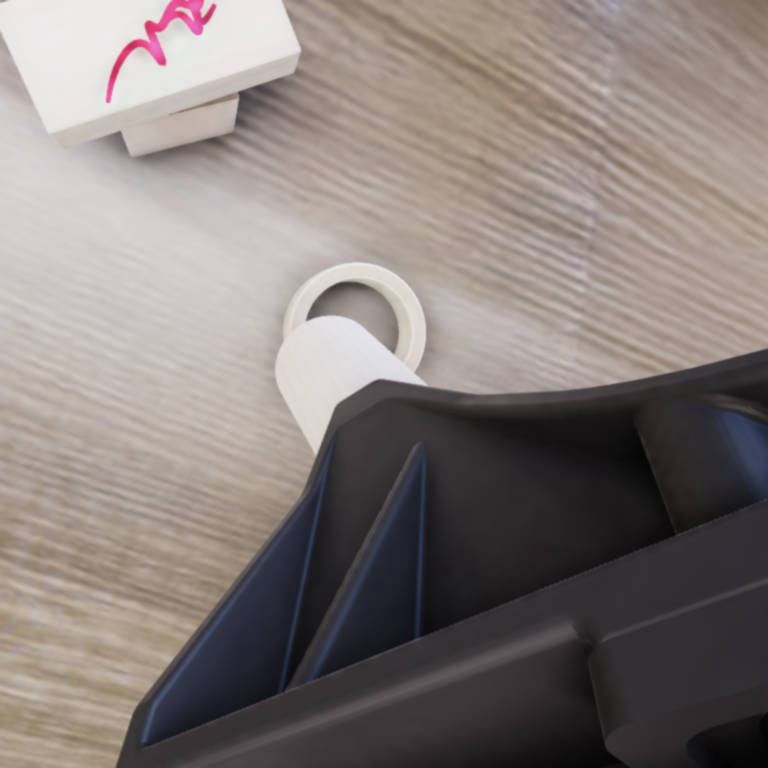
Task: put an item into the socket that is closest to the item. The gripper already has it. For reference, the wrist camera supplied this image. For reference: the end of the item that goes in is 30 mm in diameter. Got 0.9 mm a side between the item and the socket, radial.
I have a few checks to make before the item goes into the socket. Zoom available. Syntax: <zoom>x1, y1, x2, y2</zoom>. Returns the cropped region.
<zoom>210, 250, 490, 530</zoom>
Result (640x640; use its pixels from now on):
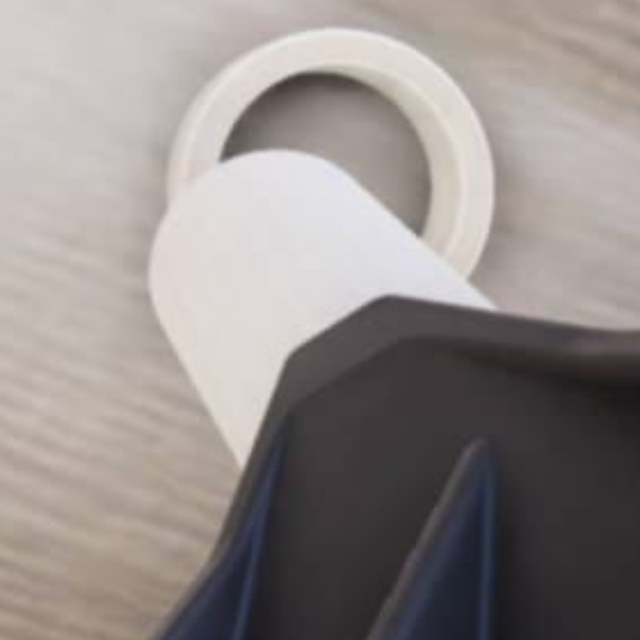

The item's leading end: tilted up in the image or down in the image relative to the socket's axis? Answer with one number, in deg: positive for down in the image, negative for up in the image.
-15

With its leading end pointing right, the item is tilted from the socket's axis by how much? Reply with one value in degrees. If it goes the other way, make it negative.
-5

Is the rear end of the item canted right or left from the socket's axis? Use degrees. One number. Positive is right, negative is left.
+5

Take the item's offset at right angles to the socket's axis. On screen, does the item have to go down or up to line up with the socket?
Up
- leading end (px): (269, 267)
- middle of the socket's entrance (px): (342, 190)
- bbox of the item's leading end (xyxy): [149, 149, 384, 378]
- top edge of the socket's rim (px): (341, 59)
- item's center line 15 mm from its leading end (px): (302, 309)
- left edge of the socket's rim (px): (213, 191)
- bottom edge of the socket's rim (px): (342, 319)
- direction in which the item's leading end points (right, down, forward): [-0.33, -0.35, 0.88]

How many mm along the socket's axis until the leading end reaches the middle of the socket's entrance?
Hard to tell when looking along the axis: probably 0 to 21 mm. A side view would help.
